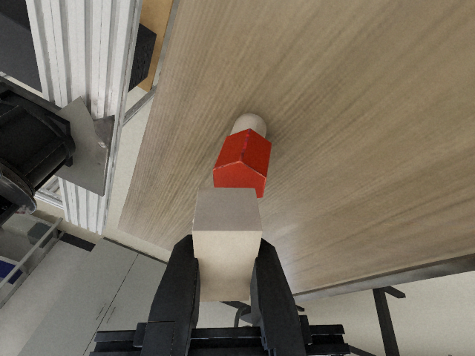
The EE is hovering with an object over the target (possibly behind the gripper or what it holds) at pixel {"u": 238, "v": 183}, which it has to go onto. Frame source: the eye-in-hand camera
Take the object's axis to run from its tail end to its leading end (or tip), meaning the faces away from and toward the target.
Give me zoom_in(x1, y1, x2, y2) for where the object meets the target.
zoom_in(130, 90, 340, 300)
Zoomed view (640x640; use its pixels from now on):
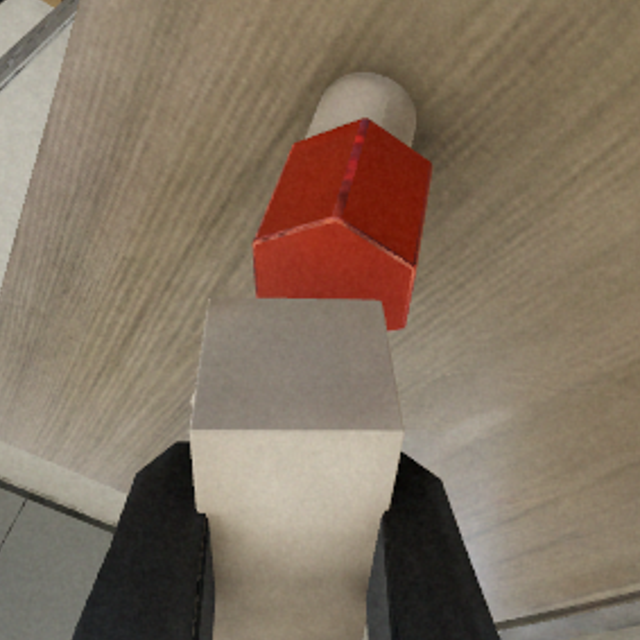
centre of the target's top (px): (330, 286)
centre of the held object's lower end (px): (290, 420)
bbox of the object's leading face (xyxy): [208, 294, 382, 514]
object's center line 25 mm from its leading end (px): (291, 536)
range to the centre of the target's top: 15.9 cm
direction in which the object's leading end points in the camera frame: [-0.05, -0.59, 0.80]
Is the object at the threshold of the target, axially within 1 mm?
no
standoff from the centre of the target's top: 39.0 mm
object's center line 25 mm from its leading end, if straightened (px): (255, 545)
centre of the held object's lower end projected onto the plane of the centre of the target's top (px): (330, 279)
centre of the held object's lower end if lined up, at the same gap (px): (291, 426)
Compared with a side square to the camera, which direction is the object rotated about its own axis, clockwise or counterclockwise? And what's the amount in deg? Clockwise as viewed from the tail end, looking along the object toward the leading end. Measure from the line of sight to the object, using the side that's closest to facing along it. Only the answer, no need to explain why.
clockwise, 2 degrees
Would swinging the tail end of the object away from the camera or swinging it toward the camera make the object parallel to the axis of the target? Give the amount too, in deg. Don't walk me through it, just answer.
away, 13 degrees
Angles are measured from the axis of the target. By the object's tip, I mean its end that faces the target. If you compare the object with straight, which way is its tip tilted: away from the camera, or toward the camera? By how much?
Away from the camera, 13 degrees
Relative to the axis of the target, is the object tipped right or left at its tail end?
right
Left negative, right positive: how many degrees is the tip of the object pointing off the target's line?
-12°
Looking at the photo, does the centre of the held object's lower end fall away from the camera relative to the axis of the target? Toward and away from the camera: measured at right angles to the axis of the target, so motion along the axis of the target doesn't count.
no
